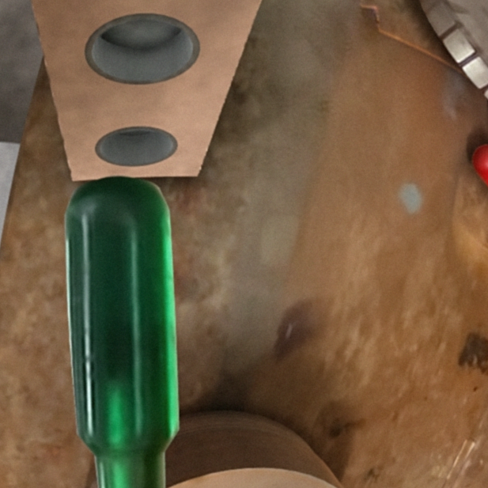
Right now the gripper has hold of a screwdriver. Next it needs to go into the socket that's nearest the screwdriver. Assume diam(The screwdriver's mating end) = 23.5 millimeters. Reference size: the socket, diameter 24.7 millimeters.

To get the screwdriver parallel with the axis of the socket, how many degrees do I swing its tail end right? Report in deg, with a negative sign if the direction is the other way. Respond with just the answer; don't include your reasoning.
+1
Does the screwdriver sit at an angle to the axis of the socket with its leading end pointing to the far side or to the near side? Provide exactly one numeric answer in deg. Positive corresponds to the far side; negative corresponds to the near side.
-5
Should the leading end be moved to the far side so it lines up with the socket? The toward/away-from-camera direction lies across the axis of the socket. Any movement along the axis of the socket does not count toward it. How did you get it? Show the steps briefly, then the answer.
Leading end at (115, 181), socket at (142, 51)
Gap along the axis ≈ 35.2 mm
Pushed straight in, it lands at (110, 67)
Its miss has a component of 14.0 px to the far side
Scale that way ≈ 2.42 px/mm
Offset = 14.0 / 2.42 = 5.8 mm
Final answer: No
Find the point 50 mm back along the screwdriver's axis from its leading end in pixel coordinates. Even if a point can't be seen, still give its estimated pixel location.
(125, 398)
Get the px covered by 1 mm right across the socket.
4.1
